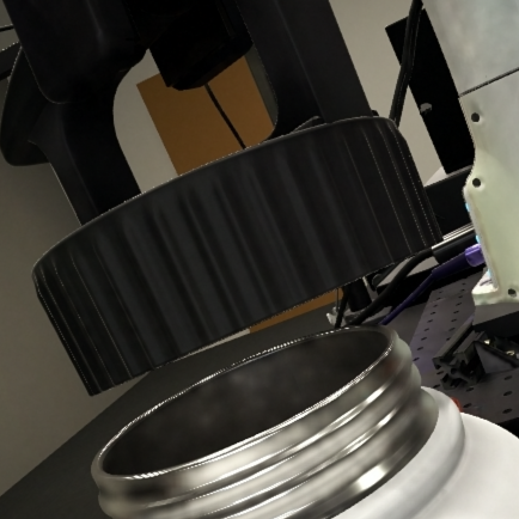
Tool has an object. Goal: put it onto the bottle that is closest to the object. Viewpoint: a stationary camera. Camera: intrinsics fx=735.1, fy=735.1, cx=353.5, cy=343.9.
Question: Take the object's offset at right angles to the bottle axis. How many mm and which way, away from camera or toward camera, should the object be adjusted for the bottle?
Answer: 5 mm toward the camera.
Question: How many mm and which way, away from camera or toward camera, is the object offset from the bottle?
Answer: 5 mm away from the camera.
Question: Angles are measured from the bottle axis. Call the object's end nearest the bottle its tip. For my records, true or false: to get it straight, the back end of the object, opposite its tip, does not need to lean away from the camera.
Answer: True
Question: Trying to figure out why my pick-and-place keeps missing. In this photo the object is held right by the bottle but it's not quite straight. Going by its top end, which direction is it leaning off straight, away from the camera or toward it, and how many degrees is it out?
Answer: Away from the camera, 9°
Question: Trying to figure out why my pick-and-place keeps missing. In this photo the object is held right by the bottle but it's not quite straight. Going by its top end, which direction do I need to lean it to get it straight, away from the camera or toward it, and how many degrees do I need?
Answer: Toward the camera, 9°
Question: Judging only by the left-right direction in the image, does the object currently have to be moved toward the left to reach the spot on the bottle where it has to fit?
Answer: Yes
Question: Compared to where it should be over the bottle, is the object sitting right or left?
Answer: right
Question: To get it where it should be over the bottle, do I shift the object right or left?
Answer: left
